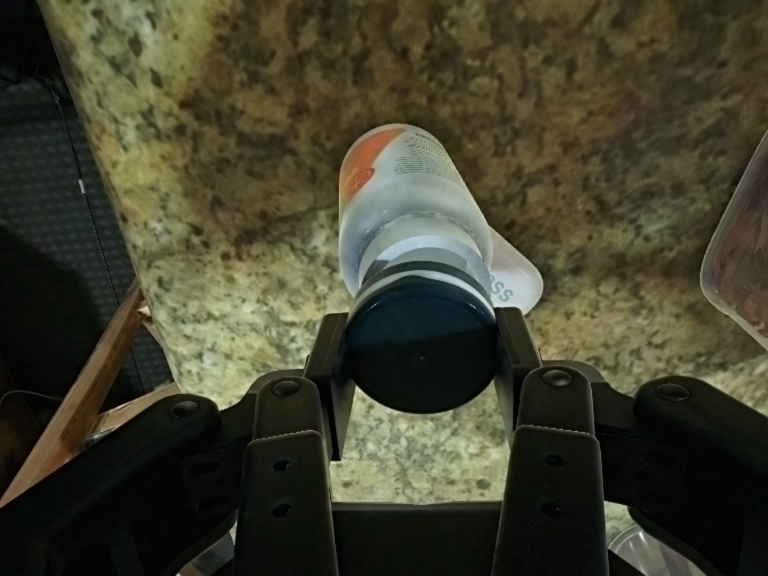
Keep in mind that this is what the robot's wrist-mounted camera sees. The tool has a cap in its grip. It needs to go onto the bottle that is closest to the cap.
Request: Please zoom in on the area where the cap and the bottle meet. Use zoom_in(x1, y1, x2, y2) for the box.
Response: zoom_in(280, 190, 560, 470)
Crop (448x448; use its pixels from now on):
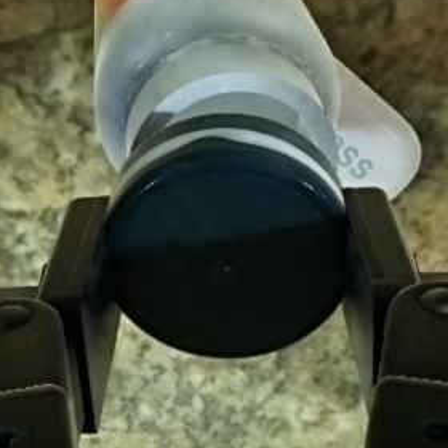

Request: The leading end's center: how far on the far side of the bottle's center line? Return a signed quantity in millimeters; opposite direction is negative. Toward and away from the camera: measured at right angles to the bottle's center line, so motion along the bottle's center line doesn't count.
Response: 2.3

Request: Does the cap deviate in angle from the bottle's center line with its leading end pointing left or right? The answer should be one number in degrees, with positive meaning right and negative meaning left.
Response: 6

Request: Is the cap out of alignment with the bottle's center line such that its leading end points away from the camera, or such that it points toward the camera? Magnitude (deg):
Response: away, 2 deg

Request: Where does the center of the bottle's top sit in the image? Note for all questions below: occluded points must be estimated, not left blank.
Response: [233, 169]

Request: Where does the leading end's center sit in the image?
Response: [226, 216]

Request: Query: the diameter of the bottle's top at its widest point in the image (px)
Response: 211 px

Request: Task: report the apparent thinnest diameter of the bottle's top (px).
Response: 179 px

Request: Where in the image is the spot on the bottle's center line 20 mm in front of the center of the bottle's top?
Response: [249, 233]

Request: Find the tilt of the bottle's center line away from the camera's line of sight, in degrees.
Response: 32 deg

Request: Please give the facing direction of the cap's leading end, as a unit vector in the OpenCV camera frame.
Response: [0.06, -0.50, 0.87]

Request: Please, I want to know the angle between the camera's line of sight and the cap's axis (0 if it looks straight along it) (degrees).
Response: 34 deg

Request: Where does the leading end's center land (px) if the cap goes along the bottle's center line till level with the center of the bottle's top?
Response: [219, 183]
